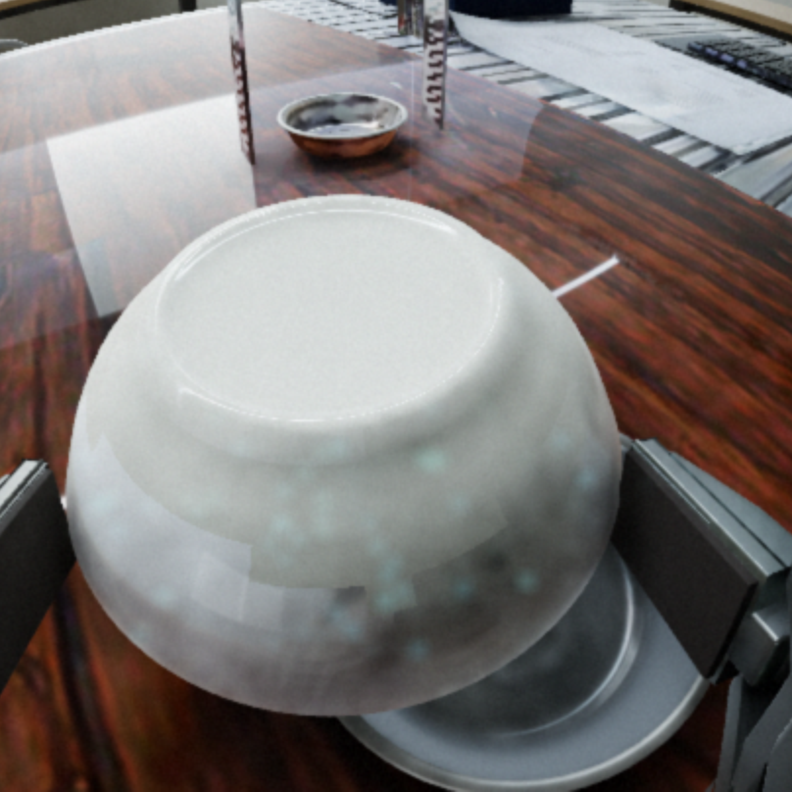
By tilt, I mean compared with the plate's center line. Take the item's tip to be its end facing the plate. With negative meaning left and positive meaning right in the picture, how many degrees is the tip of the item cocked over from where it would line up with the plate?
2°
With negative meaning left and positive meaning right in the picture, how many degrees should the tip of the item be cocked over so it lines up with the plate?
-2°
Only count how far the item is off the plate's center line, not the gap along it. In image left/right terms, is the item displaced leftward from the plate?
Yes
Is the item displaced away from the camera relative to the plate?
Yes
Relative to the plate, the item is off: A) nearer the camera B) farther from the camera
B
